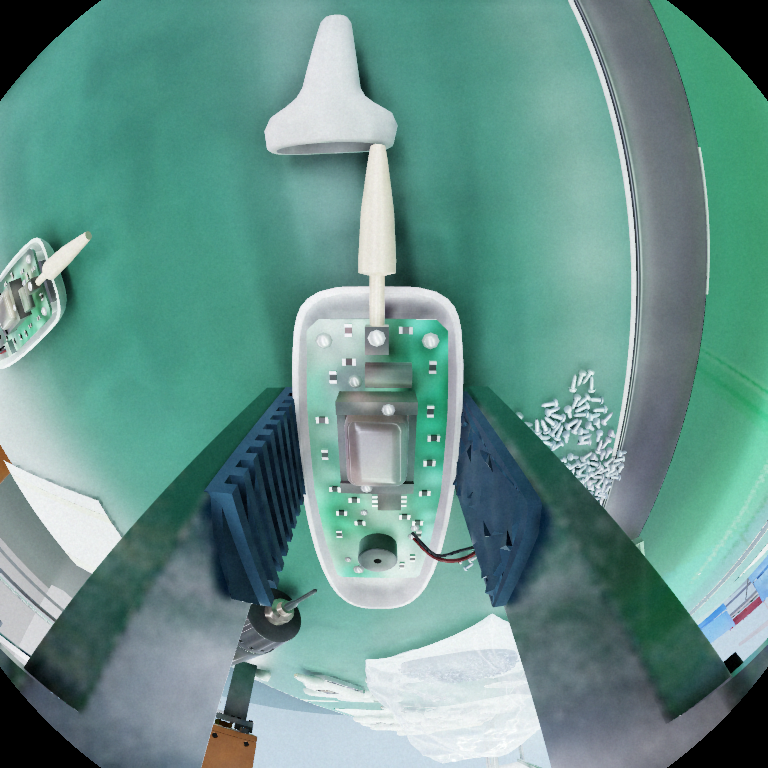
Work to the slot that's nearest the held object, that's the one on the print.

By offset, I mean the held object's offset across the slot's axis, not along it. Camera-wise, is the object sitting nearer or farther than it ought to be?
nearer

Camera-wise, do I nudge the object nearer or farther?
farther

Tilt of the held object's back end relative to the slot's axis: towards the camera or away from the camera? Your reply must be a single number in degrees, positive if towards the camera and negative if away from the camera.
9

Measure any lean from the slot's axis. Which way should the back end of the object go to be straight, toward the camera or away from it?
Away from the camera, by 9°.

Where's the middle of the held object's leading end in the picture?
(377, 146)

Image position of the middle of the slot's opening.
(329, 147)

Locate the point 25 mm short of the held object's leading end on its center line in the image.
(377, 275)

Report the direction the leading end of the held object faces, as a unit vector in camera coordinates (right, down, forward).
[0.00, -0.95, -0.30]

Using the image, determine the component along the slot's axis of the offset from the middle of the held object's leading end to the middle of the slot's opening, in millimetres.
1.6

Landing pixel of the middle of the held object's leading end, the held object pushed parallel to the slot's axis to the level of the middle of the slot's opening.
(378, 139)

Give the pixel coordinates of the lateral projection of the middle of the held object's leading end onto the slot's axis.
(328, 154)
